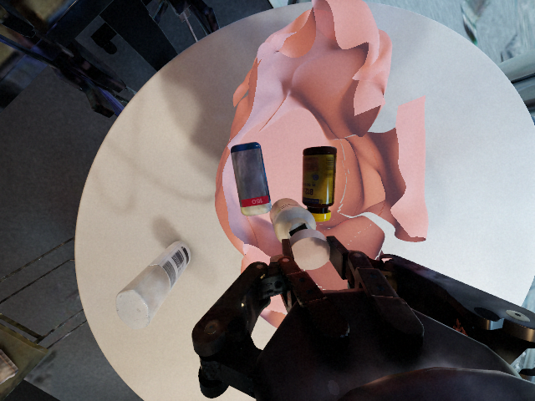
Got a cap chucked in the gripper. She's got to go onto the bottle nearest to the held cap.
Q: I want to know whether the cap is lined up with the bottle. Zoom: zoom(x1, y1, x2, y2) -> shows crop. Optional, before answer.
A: zoom(250, 190, 350, 290)
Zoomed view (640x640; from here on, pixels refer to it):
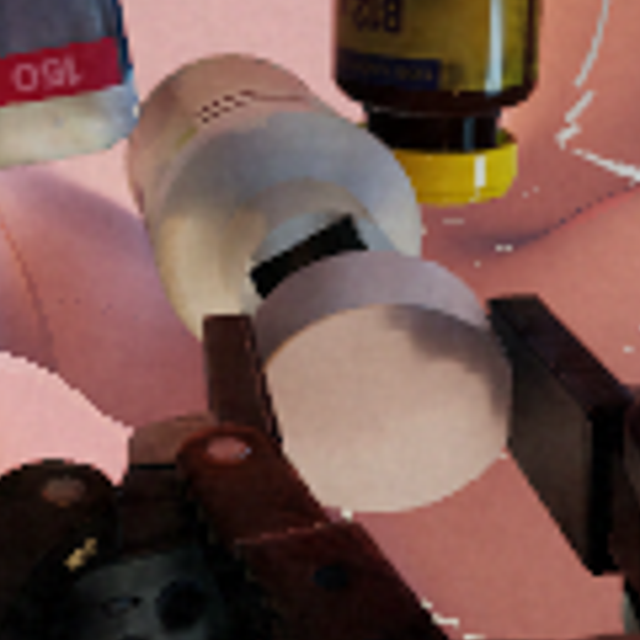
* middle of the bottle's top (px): (323, 290)
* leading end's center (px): (365, 356)
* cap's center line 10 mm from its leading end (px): (378, 399)
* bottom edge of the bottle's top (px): (320, 369)
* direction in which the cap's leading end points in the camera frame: [0.03, -0.39, 0.92]
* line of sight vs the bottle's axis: 27.7 degrees
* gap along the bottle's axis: 26 mm
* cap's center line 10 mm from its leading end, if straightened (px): (387, 387)
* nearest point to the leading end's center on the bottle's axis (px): (371, 357)
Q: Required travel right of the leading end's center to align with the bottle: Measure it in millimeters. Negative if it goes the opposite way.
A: 1
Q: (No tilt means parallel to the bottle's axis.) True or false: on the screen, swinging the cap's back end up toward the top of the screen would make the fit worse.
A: False
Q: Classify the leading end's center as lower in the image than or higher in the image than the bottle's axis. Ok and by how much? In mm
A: 0 mm
